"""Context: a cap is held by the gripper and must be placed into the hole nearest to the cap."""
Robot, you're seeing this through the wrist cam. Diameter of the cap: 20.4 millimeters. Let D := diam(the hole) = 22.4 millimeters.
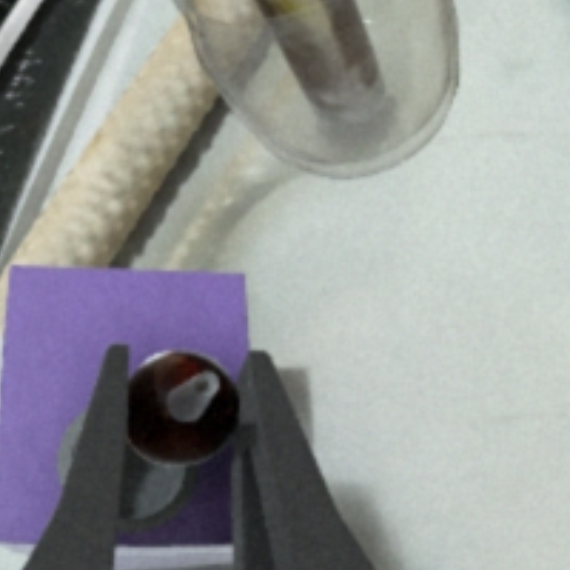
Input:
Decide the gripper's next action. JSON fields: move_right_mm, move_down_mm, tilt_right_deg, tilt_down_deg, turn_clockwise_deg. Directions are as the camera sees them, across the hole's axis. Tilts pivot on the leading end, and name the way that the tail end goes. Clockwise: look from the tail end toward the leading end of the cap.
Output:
{"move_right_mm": -8.2, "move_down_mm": 8.6, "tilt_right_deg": 1, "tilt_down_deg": -9, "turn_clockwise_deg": 0}
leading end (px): (173, 414)
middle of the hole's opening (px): (128, 463)
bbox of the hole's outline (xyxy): [70, 408, 185, 519]
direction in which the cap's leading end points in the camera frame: [-0.09, 0.33, 0.94]
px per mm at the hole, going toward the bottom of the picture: 5.0
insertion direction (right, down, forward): [-0.10, 0.46, 0.88]

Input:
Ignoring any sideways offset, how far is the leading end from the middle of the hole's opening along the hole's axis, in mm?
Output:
Hard to tell when looking along the axis: about 2 to 17 mm. A look from the side would settle it.
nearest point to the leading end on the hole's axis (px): (129, 457)
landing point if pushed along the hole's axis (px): (170, 421)
